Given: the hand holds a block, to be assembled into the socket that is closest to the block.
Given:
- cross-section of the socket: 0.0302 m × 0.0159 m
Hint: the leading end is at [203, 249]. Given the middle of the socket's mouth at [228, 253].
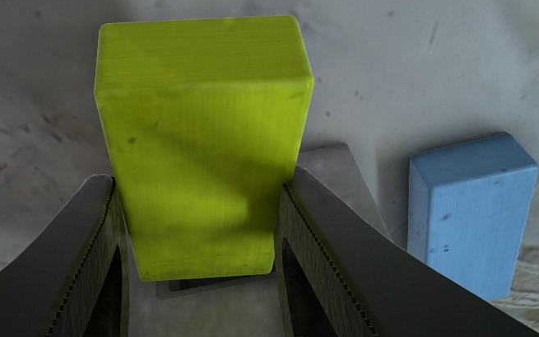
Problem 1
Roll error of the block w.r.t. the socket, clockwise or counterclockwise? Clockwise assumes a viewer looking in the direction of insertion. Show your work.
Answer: Across its leading end, its midline runs from [139, 253] to [267, 245]
Matched to the socket, that would run from [139, 254] to [267, 243]
So it's rolled about 2° clockwise
So: Clockwise
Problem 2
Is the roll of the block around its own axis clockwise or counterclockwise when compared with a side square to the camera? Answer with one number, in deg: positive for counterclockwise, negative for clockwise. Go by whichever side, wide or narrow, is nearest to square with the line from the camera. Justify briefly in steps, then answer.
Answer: Across its leading end, its midline runs from [139, 253] to [267, 245]
Square to the camera, that would run from [139, 250] to [267, 248]
So it's rolled about 3° counterclockwise
So: 3
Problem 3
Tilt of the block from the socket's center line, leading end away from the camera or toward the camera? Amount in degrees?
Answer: Away, 16°
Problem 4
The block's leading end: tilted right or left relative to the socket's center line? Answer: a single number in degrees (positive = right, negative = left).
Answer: -9
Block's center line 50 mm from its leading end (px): [202, 91]
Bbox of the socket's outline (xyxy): [167, 217, 297, 292]
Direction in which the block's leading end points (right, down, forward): [0.01, 0.59, 0.81]
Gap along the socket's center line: 6.5 mm
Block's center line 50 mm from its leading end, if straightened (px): [137, 56]
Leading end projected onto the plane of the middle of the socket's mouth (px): [209, 267]
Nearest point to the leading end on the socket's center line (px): [223, 235]
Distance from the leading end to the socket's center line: 5.7 mm
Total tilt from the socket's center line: 18°
